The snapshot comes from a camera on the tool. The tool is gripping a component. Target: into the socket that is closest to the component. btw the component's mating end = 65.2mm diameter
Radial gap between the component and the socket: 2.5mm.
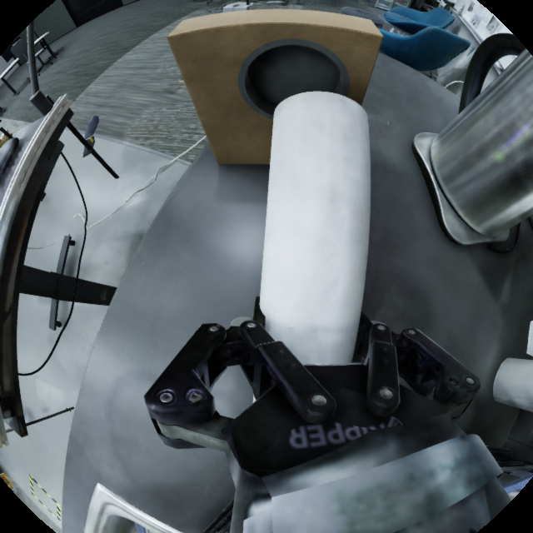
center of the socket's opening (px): (293, 86)
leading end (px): (320, 118)
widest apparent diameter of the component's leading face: 94 px
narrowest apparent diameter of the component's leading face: 48 px
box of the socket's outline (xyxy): [244, 45, 343, 119]
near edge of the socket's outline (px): (288, 44)
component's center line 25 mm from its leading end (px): (320, 149)
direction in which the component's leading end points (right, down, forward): [0.07, -0.99, -0.08]
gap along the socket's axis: 0.0225 m
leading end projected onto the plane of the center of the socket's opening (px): (319, 99)
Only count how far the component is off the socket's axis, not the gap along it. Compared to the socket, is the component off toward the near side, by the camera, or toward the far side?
Toward the far side, 13.4 mm.
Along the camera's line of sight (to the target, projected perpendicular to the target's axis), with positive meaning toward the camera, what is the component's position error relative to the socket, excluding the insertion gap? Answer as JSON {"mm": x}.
{"mm": -13.4}
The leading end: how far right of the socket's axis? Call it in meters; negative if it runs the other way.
0.0180
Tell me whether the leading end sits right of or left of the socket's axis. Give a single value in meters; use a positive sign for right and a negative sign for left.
0.0180
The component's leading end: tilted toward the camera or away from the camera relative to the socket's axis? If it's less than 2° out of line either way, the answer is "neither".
toward
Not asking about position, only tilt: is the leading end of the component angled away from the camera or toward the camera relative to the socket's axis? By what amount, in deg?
toward, 15°
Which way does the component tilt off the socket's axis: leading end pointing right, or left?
right
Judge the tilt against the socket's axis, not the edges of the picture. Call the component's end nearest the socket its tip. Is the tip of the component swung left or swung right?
It's swung right.
